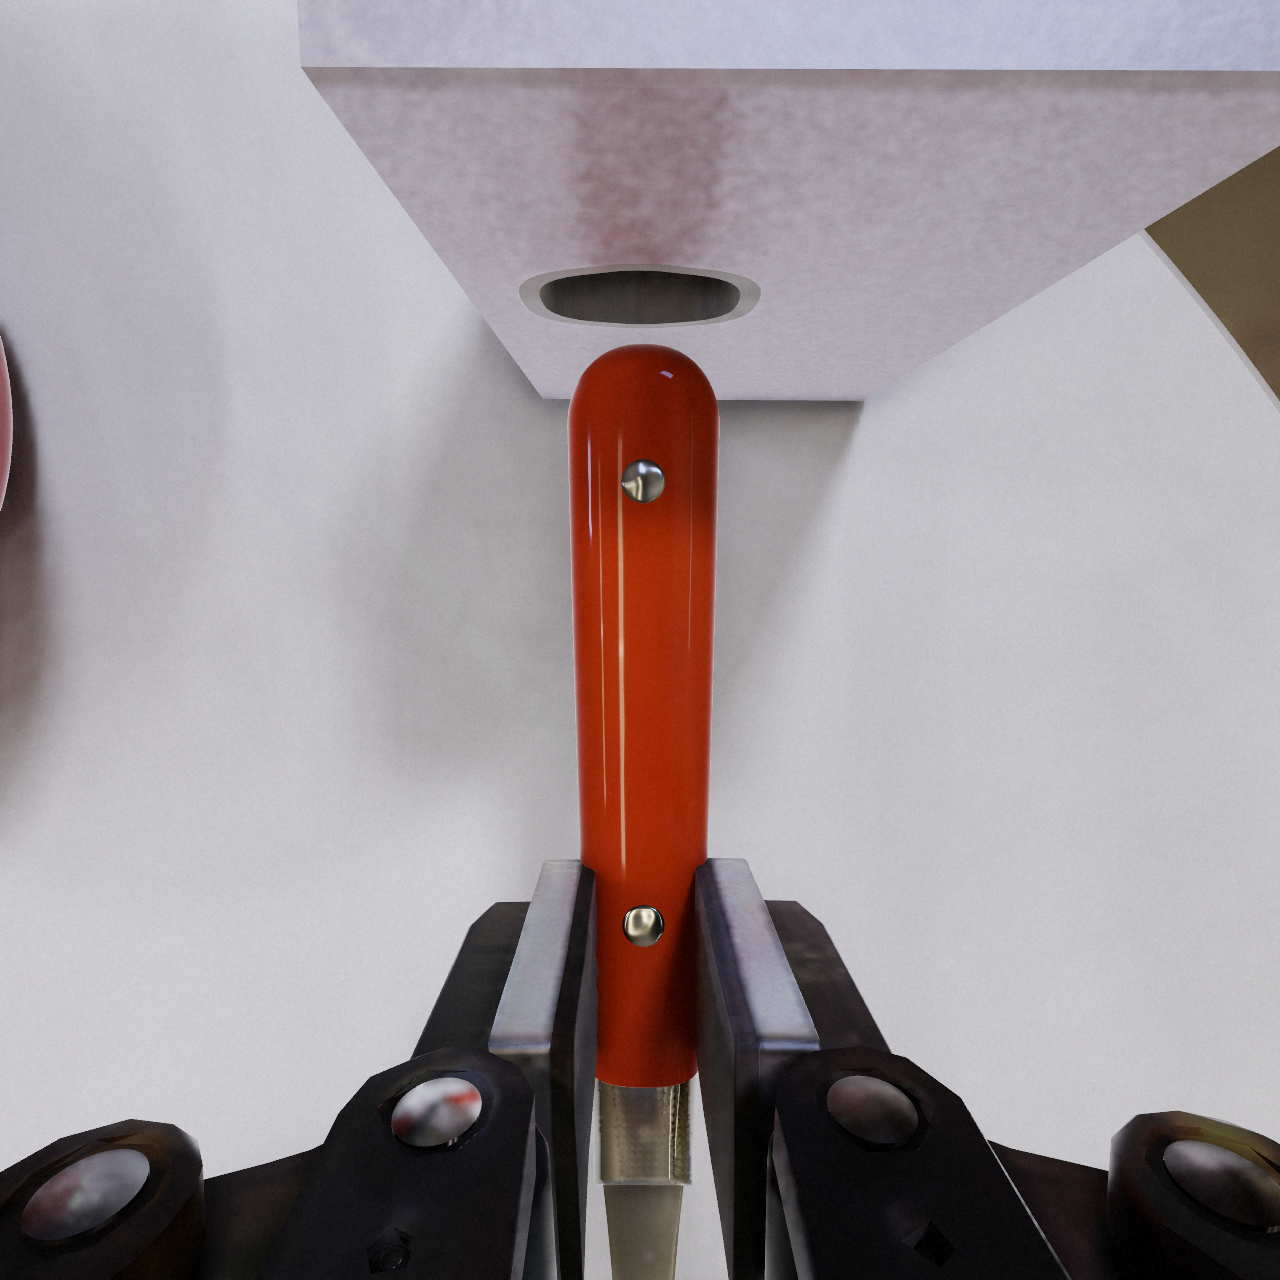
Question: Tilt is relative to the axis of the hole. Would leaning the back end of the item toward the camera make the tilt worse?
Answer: Yes
